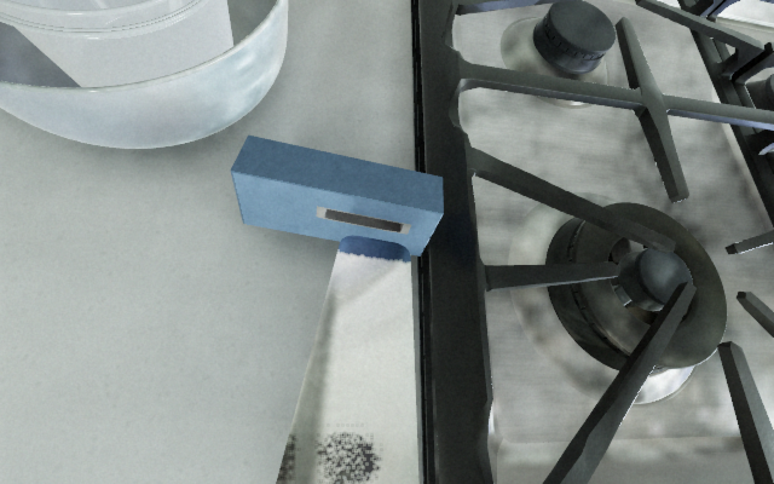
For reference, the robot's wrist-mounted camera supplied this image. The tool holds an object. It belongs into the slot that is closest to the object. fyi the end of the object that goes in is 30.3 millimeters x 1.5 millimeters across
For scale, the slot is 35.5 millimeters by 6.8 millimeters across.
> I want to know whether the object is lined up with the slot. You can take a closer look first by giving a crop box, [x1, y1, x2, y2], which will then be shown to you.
[170, 24, 630, 484]
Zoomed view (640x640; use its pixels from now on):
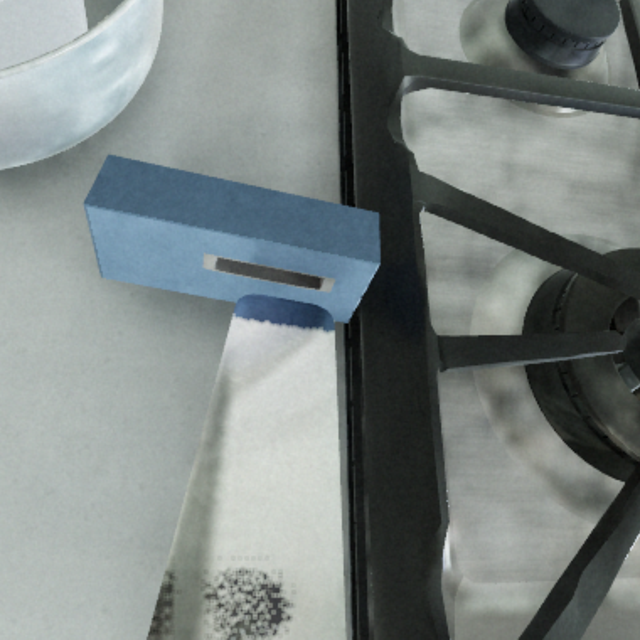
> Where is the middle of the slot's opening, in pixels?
(269,274)
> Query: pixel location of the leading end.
(286,300)
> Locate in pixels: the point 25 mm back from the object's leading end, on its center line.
(280,357)
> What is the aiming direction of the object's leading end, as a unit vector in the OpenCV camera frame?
[0.04, -0.62, 0.78]
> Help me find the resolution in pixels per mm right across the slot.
3.1
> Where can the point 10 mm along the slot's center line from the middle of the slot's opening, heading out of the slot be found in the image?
(265,298)
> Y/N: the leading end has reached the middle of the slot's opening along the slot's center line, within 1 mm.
no
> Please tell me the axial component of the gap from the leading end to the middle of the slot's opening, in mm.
9.6
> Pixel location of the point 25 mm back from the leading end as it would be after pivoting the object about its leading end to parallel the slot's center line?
(278,372)
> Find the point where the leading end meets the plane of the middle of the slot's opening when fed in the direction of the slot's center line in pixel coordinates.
(289,276)
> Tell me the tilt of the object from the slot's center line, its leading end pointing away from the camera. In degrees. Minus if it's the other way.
+16.2
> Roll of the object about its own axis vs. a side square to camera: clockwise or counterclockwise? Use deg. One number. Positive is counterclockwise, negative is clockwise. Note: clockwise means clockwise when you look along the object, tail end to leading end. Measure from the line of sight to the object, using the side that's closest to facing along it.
-5.4
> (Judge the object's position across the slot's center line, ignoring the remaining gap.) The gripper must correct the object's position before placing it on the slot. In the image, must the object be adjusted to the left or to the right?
To the left
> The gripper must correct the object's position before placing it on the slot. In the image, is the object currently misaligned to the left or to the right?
To the right
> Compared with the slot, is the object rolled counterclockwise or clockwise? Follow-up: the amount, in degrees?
1.4° counterclockwise
